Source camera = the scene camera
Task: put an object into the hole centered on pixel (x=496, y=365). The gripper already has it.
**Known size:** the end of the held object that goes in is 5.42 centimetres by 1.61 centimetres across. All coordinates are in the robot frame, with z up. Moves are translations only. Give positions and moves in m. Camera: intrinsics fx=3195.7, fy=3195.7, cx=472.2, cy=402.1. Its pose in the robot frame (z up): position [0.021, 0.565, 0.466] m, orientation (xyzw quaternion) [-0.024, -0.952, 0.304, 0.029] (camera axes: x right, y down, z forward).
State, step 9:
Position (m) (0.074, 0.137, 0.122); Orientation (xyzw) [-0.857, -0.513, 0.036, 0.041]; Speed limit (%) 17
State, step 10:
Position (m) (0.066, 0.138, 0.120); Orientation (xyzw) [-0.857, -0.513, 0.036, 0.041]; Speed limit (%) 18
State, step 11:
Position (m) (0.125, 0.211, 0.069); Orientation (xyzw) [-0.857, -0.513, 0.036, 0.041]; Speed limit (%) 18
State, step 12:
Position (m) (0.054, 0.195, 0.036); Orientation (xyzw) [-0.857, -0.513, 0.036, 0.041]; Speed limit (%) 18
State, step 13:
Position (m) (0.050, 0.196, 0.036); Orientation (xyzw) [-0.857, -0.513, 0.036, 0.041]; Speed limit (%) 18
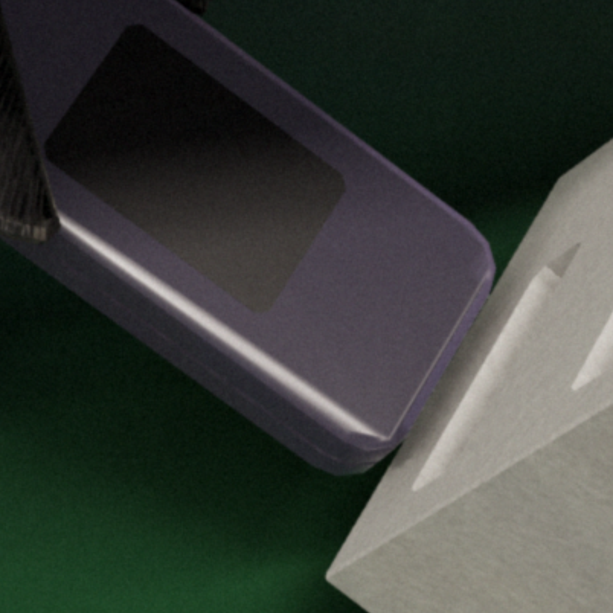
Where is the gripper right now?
(0.050, 0.196, 0.036)
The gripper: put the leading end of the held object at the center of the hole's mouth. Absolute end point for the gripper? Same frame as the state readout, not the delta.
(0.040, 0.205, 0.051)
